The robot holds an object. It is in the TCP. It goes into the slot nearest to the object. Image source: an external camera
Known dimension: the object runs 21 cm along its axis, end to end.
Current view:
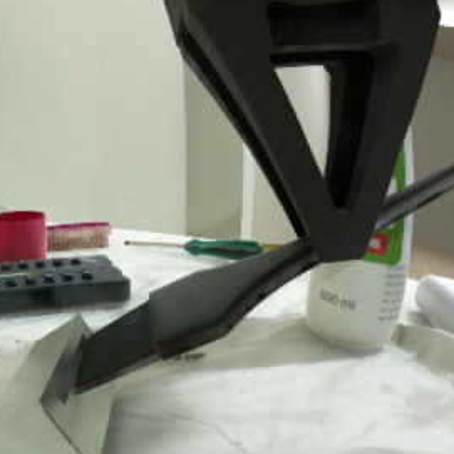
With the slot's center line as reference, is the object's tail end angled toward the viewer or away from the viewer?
Away
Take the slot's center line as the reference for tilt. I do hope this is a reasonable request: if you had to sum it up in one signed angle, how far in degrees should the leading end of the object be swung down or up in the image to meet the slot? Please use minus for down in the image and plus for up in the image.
-4°
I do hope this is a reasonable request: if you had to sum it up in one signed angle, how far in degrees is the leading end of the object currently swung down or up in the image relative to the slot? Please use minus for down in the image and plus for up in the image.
+4°
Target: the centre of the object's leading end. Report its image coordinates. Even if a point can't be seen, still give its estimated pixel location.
(80, 362)
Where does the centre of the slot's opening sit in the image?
(75, 365)
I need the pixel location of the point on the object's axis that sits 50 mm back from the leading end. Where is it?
(219, 295)
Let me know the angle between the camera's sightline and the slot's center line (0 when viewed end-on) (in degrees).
66 degrees
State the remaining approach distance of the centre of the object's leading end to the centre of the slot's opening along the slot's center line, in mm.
2.0 mm
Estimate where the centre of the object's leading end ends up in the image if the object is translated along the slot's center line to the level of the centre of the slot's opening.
(75, 365)
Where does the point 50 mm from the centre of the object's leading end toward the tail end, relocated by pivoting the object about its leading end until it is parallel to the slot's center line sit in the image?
(213, 285)
